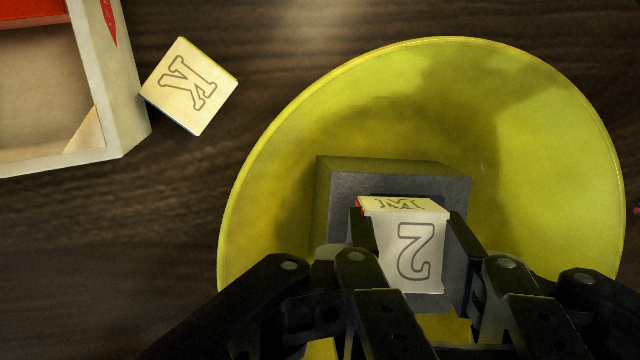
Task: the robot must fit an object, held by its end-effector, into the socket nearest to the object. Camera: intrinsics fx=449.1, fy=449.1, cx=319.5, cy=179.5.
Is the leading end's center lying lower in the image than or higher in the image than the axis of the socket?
Higher

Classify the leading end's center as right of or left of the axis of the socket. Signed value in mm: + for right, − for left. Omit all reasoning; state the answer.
-10.3

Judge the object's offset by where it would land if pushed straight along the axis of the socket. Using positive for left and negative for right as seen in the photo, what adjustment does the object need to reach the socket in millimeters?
-10.3 mm

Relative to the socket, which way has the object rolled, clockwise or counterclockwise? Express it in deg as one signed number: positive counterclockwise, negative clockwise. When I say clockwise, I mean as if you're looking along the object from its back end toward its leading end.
2

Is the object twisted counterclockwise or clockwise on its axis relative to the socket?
Counterclockwise

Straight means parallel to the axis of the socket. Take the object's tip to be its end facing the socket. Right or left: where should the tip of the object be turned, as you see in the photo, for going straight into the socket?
left

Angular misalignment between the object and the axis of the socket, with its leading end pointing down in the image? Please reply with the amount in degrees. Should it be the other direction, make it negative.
8

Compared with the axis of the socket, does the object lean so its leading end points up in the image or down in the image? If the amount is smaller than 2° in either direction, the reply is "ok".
Down
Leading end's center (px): (391, 231)
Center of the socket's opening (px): (402, 232)
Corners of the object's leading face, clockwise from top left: (355, 195), (430, 198), (426, 267), (352, 265)
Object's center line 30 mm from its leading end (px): (405, 250)
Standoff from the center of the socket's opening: 12.9 mm
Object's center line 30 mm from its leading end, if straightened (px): (420, 260)
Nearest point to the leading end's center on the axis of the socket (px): (413, 242)
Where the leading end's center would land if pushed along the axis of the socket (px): (381, 222)
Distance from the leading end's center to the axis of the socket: 11.7 mm
